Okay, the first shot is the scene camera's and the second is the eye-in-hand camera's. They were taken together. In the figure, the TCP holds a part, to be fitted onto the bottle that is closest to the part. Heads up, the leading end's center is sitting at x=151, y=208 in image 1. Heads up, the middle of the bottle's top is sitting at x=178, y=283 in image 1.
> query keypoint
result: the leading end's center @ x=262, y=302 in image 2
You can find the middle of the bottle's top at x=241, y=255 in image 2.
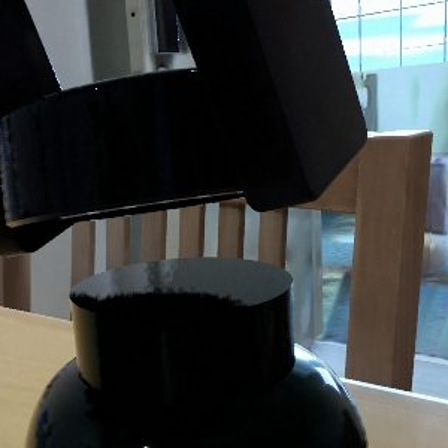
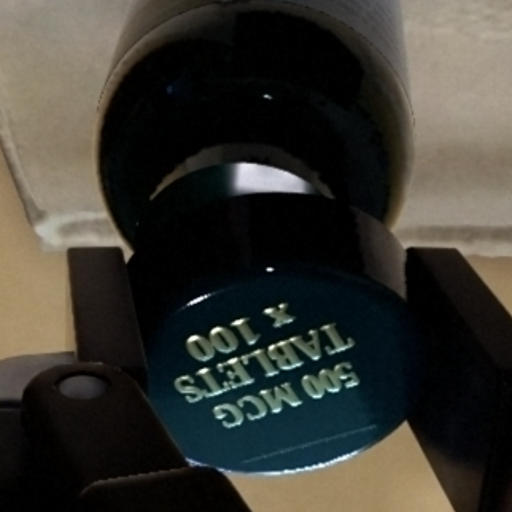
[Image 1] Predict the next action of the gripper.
Tilt the part's rear end 3° right and 10° closer to the camera, pivoting on its leading end. Move the part 2.8 mm right and 1.7 mm closer to the camera. Then push it straight on.
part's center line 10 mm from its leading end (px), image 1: x=141, y=135
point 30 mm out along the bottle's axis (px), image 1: x=161, y=55
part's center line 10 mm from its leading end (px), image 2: x=271, y=358
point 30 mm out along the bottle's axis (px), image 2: x=229, y=401
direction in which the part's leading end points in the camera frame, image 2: [0.01, -0.65, 0.76]
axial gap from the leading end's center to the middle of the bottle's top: 10.3 mm
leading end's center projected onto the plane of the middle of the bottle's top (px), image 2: x=265, y=256
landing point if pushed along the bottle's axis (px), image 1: x=157, y=281
